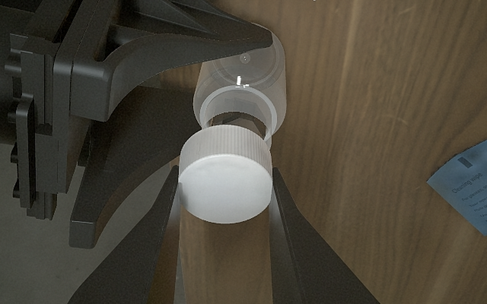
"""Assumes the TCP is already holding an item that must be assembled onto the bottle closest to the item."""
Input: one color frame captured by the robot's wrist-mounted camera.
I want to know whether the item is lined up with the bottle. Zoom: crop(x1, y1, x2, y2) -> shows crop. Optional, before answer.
crop(140, 70, 290, 220)
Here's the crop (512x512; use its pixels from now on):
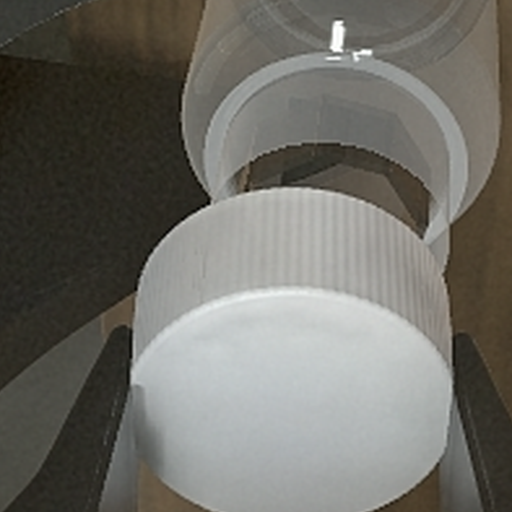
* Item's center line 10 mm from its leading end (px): [292, 368]
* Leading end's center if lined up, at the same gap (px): [317, 345]
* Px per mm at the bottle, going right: 7.6
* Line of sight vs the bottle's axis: 38 deg
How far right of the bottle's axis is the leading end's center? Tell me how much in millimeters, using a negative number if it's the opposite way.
-3.4
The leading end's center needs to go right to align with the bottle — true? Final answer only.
Yes
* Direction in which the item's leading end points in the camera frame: [-0.02, -0.64, 0.77]
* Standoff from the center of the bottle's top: 22.6 mm
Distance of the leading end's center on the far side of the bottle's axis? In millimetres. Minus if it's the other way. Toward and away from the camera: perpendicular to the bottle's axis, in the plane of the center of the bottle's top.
-5.1
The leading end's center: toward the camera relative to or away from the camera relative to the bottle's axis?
Toward
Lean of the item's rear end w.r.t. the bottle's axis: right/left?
Right
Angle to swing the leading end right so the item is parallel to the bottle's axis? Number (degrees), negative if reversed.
4
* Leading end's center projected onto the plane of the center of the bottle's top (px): [306, 197]
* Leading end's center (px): [292, 311]
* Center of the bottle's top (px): [329, 231]
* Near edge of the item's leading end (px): [305, 186]
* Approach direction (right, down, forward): [0.05, -0.64, 0.77]
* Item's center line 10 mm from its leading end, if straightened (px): [285, 368]
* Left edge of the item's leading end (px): [136, 301]
